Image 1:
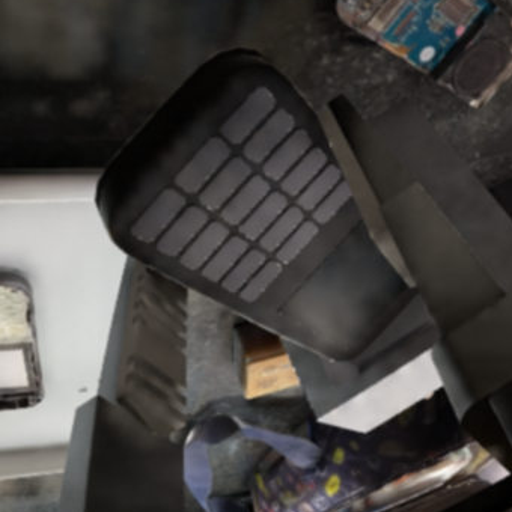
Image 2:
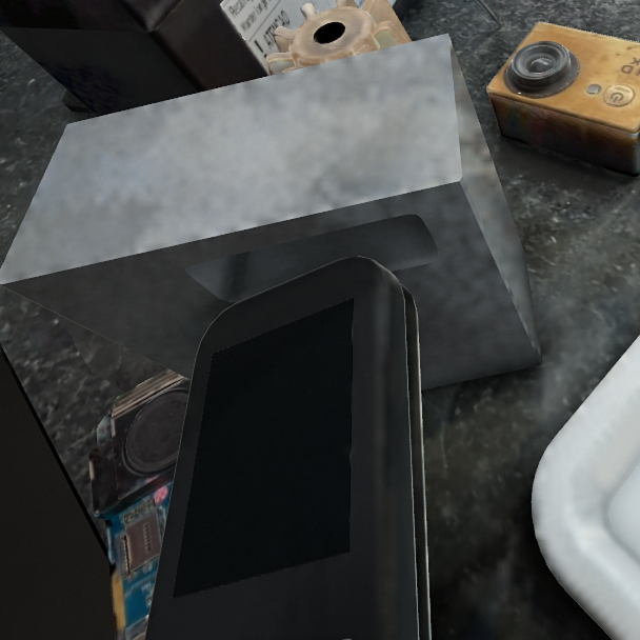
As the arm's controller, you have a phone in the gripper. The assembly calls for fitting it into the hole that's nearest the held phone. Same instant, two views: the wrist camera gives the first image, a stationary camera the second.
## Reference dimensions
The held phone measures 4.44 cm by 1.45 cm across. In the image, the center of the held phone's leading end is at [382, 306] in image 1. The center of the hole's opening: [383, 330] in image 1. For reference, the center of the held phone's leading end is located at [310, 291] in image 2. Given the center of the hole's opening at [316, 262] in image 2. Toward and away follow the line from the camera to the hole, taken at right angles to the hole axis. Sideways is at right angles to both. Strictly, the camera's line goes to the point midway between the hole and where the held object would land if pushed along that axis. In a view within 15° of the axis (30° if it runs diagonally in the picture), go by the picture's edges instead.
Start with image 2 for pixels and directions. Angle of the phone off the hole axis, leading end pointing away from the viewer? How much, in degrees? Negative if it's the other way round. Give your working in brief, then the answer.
Leading end at [310, 291]
50 mm back along its center line: [289, 574]
If it were straight, that would be at [284, 575]
The difference has a component of 0.3 px toward the viewer
At about 0.87 px/mm, that's 0.3 / 0.87 = 0.3 mm
Its back end leans asin(0.3 / 50) = 0° that way
=> 0
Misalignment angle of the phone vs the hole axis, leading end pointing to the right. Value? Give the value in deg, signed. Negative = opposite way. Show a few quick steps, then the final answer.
Leading end at [310, 291]
50 mm back along its center line: [289, 574]
If it were straight, that would be at [284, 575]
The difference has a component of 4.8 px to the right
At about 7.2 px/mm, that's 4.8 / 7.2 = 0.7 mm
Its back end leans asin(0.7 / 50) = 1° that way, so its leading end points to the left
=> -1
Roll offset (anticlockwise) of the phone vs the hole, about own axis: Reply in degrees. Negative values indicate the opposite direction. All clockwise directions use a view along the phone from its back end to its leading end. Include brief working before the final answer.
Across its leading end, its midline runs from [243, 318] to [382, 263]
Matched to the hole, that would run from [229, 310] to [392, 272]
So it's rolled about 13° anticlockwise
=> 13
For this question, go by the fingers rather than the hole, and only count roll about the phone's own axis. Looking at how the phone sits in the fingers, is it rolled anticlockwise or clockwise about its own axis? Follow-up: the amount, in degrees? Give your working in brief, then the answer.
Across its leading end, its midline runs from [243, 318] to [382, 263]
Square in the fingers, that would run from [227, 308] to [393, 274]
So it's rolled about 16° anticlockwise
=> Anticlockwise, 16 degrees
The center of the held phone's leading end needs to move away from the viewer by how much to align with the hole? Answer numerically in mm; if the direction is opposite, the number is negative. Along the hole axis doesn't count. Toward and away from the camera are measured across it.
-7.0
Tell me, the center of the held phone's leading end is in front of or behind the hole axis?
Behind
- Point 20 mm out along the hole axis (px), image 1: [359, 312]
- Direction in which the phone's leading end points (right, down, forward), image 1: [0.43, 0.44, 0.79]
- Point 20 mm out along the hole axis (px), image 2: [308, 356]
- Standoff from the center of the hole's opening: 2.7 mm
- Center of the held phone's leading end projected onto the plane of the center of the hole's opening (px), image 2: [311, 280]
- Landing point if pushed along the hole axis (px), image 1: [385, 309]
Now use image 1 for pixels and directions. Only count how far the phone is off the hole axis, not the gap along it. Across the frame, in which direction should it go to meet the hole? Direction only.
left
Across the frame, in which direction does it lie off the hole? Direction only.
right
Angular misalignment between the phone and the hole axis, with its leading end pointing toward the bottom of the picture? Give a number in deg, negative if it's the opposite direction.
0
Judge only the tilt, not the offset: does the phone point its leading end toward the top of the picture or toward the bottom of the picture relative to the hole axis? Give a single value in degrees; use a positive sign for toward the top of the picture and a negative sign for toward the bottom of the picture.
0
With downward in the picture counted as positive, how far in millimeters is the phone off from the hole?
-7.0 mm
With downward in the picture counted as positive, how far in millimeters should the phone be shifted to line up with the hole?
+7.0 mm
